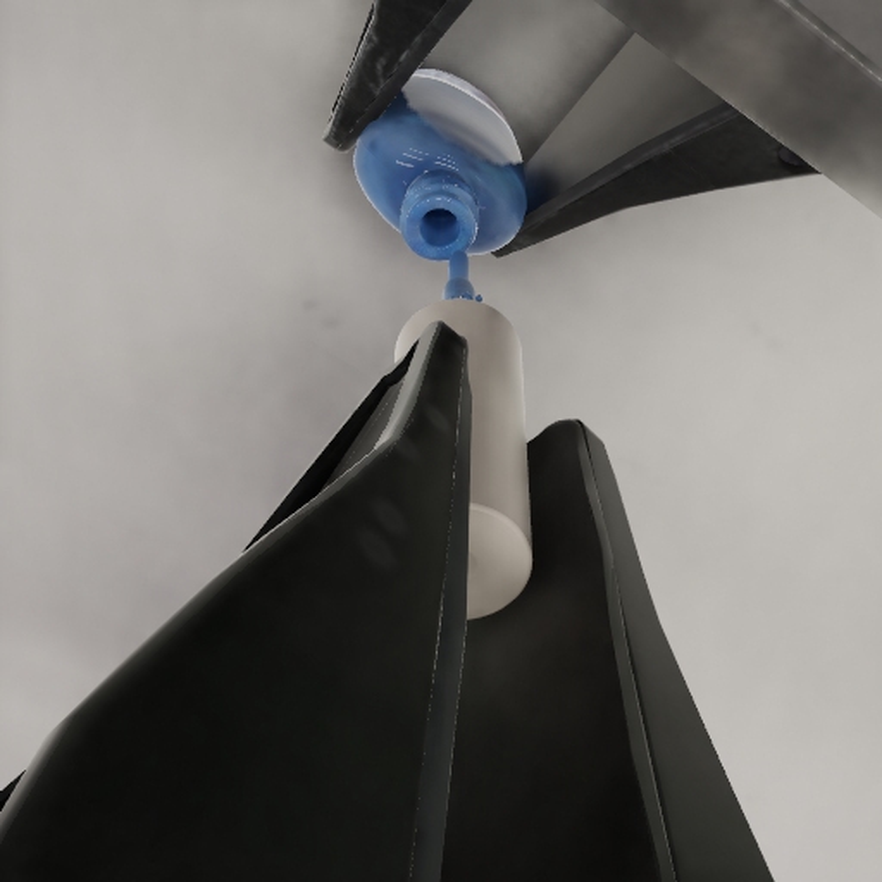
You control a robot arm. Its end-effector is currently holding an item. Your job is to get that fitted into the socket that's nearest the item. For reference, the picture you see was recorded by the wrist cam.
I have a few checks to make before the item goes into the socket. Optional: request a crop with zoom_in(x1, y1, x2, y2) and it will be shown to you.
zoom_in(380, 150, 560, 330)
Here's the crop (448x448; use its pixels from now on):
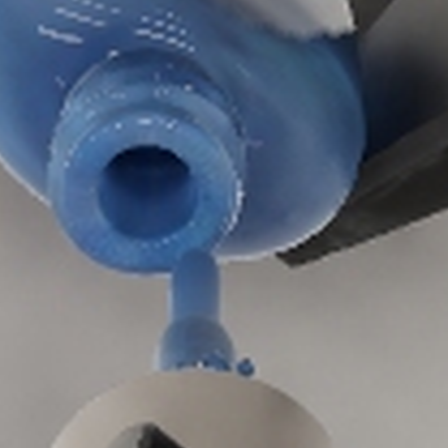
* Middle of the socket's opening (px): [147, 194]
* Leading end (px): [196, 257]
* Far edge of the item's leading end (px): [195, 277]
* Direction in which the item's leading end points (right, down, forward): [0.02, -0.54, 0.84]
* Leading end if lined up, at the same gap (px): [146, 204]
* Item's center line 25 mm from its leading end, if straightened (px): [194, 432]
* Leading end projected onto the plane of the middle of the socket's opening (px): [196, 247]
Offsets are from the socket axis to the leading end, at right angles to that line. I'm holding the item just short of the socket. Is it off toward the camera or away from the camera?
It's off away from the camera.
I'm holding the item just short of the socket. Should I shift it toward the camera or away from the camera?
I should shift it toward the camera.
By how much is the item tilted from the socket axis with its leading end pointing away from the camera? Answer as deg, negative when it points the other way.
0.1
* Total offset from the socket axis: 5 mm
